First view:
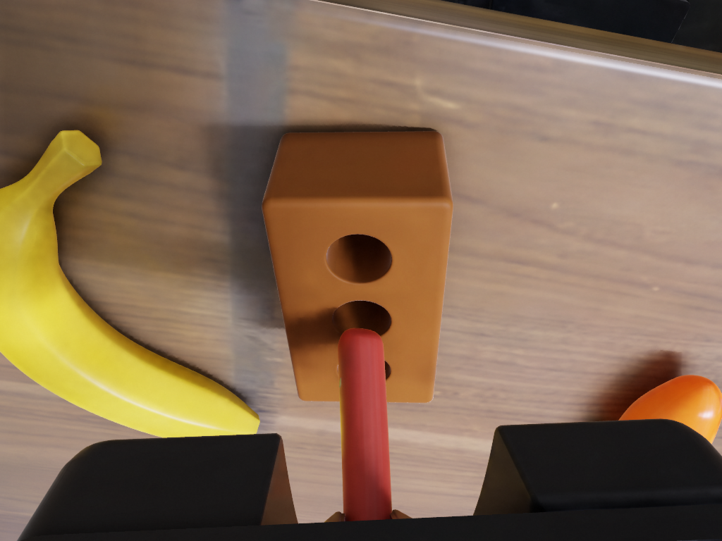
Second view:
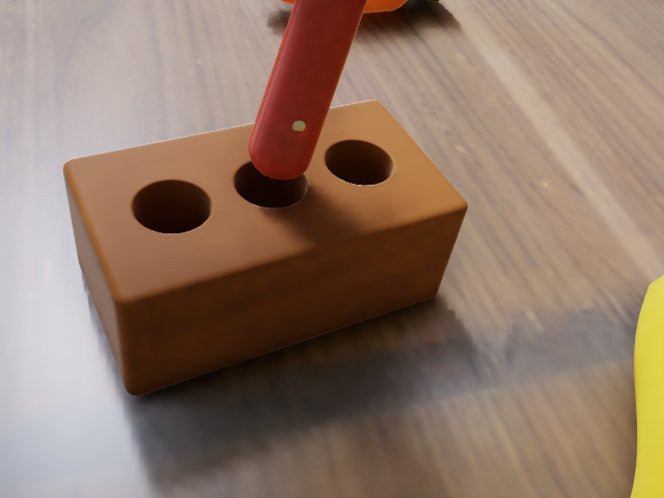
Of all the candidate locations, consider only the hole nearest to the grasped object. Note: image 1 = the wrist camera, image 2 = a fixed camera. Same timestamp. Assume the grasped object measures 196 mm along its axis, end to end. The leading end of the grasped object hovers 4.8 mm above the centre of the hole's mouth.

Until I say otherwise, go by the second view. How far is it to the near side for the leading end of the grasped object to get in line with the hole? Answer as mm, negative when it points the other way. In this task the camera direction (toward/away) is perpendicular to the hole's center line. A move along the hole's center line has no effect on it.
-0.3
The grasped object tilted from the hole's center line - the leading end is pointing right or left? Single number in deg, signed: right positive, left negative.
-13
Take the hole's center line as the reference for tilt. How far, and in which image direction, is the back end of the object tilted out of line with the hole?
13° to the right
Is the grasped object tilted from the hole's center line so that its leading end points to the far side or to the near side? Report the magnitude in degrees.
Near side, 7°
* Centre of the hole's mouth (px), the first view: (361, 321)
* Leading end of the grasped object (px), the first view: (359, 331)
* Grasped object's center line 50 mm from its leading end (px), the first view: (353, 491)
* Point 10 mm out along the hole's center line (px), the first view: (360, 344)
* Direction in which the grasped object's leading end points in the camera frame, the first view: [0.03, -0.84, 0.54]
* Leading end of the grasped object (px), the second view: (273, 170)
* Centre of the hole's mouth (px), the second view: (271, 182)
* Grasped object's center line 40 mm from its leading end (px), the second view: (323, 37)
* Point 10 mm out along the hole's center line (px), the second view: (273, 154)
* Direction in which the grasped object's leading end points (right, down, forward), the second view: [-0.35, 0.72, 0.60]
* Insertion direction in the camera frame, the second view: [-0.12, 0.68, 0.72]
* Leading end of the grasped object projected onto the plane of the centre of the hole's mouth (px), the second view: (271, 183)
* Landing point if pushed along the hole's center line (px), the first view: (360, 321)
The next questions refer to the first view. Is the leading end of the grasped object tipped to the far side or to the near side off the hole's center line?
Near side
